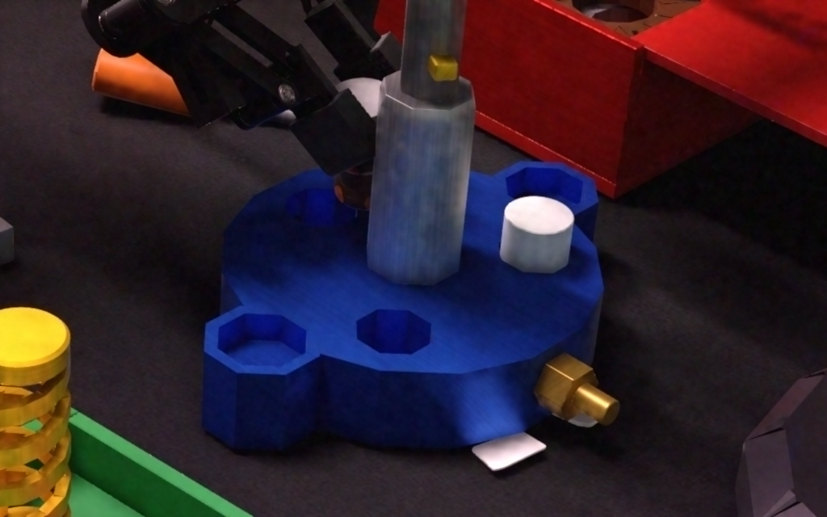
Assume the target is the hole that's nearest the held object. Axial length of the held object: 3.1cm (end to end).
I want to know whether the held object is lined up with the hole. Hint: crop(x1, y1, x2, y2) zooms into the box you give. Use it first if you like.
crop(190, 50, 450, 310)
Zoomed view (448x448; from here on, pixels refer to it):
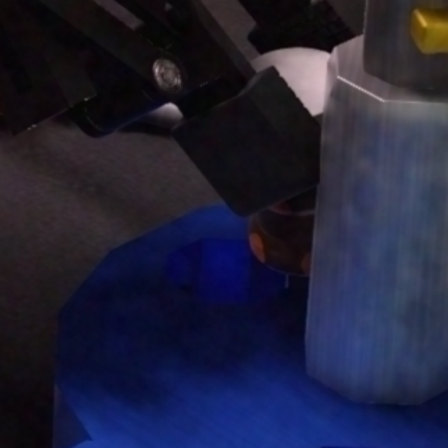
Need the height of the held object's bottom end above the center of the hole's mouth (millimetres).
6
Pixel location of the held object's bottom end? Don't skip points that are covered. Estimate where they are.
(308,243)
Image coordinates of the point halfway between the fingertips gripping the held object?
(327,129)
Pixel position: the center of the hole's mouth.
(227,270)
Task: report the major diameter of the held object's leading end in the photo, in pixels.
117
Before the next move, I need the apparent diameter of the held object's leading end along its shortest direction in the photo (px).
73
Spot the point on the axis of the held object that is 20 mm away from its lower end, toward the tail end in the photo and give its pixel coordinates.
(298,141)
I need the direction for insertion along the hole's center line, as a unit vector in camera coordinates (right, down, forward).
[-0.08, 0.83, 0.55]
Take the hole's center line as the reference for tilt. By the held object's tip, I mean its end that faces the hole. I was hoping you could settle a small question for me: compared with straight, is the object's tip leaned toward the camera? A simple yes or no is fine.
No
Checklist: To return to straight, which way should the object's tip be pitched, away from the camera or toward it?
The tip should be pitched 7.4° toward the camera.
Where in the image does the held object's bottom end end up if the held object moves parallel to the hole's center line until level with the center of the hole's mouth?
(306,275)
